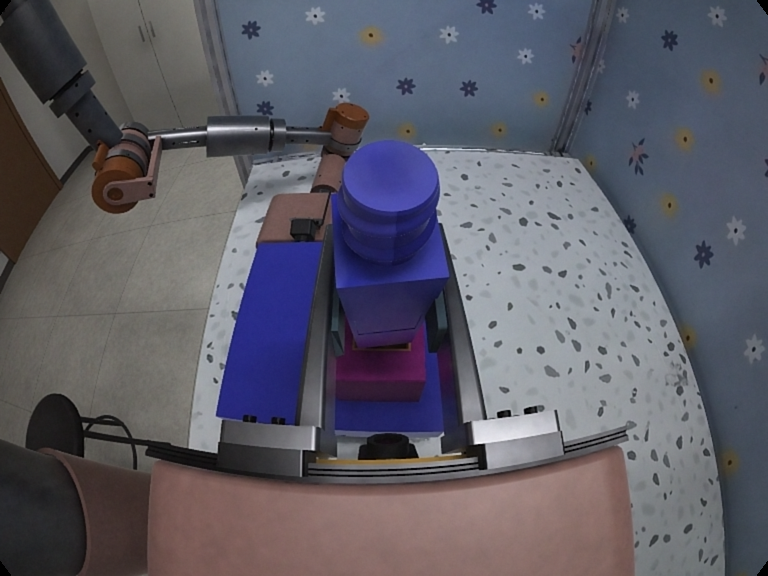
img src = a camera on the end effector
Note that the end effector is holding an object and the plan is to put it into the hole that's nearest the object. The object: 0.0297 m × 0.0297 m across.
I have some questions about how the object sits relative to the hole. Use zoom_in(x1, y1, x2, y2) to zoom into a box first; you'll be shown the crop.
zoom_in(250, 100, 550, 400)
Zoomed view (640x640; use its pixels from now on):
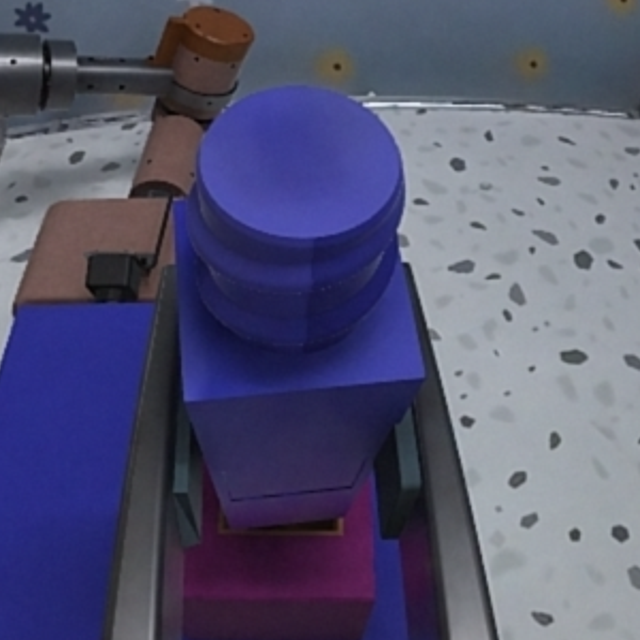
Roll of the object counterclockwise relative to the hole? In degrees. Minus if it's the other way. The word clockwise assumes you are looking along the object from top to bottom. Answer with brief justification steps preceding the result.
Across its bottom, its midline runs from (225, 474) to (336, 462)
Matched to the hole, that would run from (225, 467) to (337, 470)
So it's rolled about 8° counterclockwise
Final answer: 8
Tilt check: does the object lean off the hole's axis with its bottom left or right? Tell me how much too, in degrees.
2° left
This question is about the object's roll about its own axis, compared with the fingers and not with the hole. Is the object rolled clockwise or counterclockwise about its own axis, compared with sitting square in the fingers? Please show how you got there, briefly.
Across its bottom, its midline runs from (225, 474) to (336, 462)
Square in the fingers, that would run from (225, 469) to (337, 467)
So it's rolled about 5° counterclockwise
Final answer: counterclockwise
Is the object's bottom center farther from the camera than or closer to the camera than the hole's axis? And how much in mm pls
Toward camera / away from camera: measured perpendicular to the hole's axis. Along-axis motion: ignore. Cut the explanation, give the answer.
0.2 mm closer
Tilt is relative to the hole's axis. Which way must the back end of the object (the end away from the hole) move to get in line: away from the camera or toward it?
Away from the camera
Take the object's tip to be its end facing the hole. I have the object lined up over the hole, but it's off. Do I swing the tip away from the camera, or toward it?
Toward the camera.
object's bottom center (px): (281, 468)
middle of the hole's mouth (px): (281, 478)
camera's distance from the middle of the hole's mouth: 18.9 cm
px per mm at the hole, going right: 3.7
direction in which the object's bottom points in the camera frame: [-0.02, 0.33, 0.94]
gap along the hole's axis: 6.2 mm
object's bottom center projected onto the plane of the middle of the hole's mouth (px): (281, 479)
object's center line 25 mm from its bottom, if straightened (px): (278, 418)
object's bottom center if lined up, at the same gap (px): (281, 468)
